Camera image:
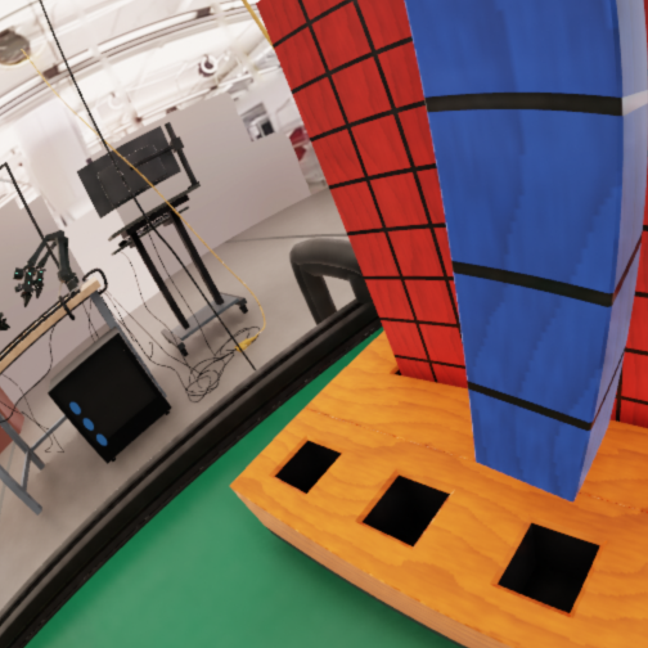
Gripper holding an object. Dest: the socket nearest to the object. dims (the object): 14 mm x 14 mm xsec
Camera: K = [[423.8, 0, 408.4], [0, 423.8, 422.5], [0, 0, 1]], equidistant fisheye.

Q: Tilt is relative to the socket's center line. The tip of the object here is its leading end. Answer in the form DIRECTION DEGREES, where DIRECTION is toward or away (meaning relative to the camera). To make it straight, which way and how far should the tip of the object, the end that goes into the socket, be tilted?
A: toward 4.1

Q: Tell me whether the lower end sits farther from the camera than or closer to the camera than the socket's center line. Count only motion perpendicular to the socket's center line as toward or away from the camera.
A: farther

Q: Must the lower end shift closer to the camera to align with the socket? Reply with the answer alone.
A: yes

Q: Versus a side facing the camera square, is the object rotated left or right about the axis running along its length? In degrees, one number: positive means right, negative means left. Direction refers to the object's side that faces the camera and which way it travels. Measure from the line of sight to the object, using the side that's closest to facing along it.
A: -18.9

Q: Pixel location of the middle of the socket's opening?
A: (549, 563)

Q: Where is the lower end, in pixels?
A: (544, 443)

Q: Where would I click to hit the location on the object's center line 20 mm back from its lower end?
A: (553, 318)

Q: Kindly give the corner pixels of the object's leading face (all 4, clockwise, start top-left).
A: (520, 394), (608, 425), (573, 504), (474, 462)

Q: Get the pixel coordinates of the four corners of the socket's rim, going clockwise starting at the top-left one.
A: (530, 517), (603, 541), (571, 614), (493, 583)

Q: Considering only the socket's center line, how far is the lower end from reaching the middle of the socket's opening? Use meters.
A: 0.0330 m

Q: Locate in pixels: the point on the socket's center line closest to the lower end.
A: (542, 449)

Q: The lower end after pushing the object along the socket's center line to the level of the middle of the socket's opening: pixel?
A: (551, 558)
